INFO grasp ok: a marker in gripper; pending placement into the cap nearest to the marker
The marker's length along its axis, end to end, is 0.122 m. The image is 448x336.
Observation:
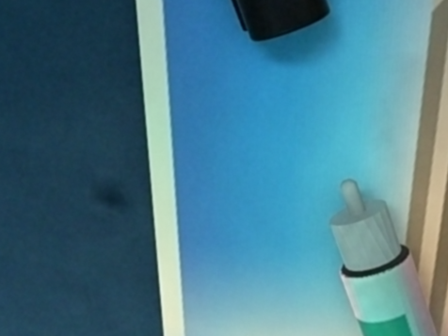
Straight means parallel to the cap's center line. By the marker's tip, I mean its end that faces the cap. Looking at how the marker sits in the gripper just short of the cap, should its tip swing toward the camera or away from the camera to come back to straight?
Its tip should swing 4° toward the camera.

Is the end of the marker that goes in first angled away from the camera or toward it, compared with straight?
away

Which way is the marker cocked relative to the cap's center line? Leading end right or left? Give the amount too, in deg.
0°

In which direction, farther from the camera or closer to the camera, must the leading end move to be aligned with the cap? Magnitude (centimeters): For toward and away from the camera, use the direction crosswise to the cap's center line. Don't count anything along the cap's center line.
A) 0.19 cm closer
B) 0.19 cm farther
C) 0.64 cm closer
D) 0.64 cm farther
D
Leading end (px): [346, 179]
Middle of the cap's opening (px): [291, 27]
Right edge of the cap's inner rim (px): [326, 14]
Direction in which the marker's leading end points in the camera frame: [-0.31, -0.86, -0.41]
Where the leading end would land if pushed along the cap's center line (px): [294, 30]
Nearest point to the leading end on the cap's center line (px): [341, 170]
